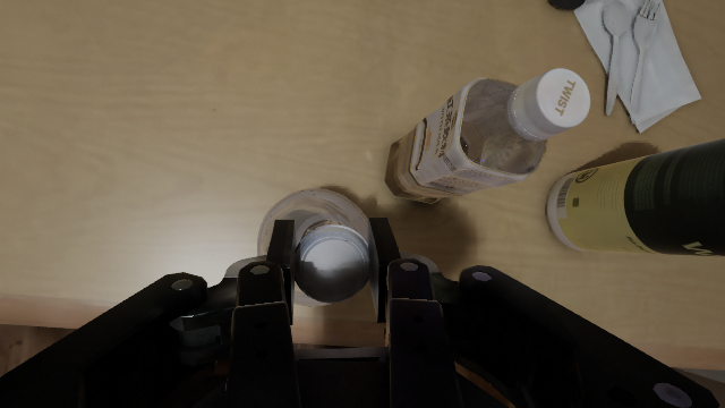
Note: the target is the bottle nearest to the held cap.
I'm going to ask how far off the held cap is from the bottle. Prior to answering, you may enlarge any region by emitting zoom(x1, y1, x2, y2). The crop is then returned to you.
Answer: zoom(250, 190, 380, 320)
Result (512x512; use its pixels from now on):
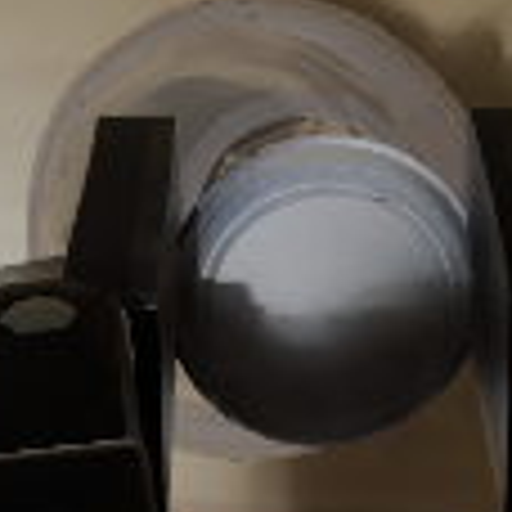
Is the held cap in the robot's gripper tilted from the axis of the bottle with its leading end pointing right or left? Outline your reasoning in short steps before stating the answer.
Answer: Leading end at (326, 284)
10 mm back along its center line: (330, 300)
If it were straight, that would be at (342, 289)
The difference has a component of 11.8 px left
At about 11.26 px/mm, that's 11.8 / 11.26 = 1.0 mm
Its back end leans asin(1.0 / 10) = 6° that way, so its leading end points right
So: Right
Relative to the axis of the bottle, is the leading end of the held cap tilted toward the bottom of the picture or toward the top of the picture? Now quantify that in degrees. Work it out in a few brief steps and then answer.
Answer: Leading end at (326, 284)
10 mm back along its center line: (330, 300)
If it were straight, that would be at (342, 289)
The difference has a component of 10.7 px toward the bottom of the picture
At about 11.46 px/mm, that's 10.7 / 11.46 = 0.9 mm
Its back end leans asin(0.9 / 10) = 5° that way, so its leading end points toward the top of the picture
So: Up, 5 degrees
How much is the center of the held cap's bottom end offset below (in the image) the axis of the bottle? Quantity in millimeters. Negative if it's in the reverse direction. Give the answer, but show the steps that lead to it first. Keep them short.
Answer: Leading end at (326, 284), bottle at (309, 228)
Gap along the axis ≈ 31.1 mm
Pushed straight on, it lands at (288, 270)
Its miss has a component of 42.3 px toward the bottom of the picture
Scale that way ≈ 8.94 px/mm
Offset = 42.3 / 8.94 = 4.7 mm
So: 4.7
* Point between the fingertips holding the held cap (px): (324, 204)
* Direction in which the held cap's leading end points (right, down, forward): [-0.10, 0.00, 0.99]
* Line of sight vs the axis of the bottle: 7 degrees
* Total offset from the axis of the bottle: 5.3 mm
